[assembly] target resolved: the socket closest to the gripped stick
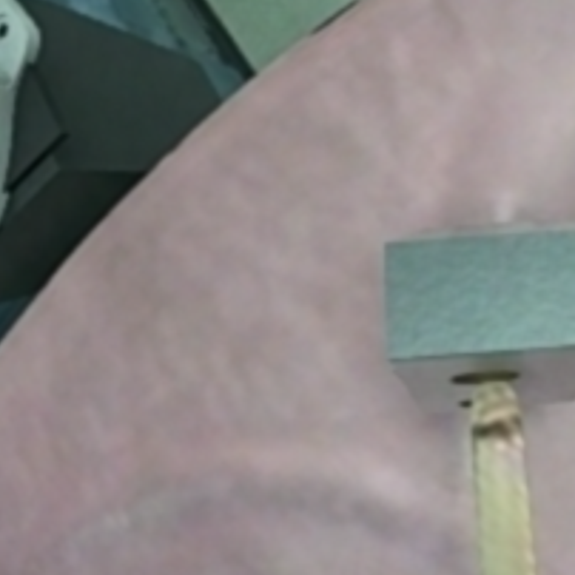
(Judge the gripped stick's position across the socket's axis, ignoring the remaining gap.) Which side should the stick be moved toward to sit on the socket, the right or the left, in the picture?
left
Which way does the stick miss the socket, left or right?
right
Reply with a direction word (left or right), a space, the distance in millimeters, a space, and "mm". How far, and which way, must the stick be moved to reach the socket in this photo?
left 2 mm
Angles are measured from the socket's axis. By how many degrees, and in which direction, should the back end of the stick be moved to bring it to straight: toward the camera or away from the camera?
11°, away from the camera
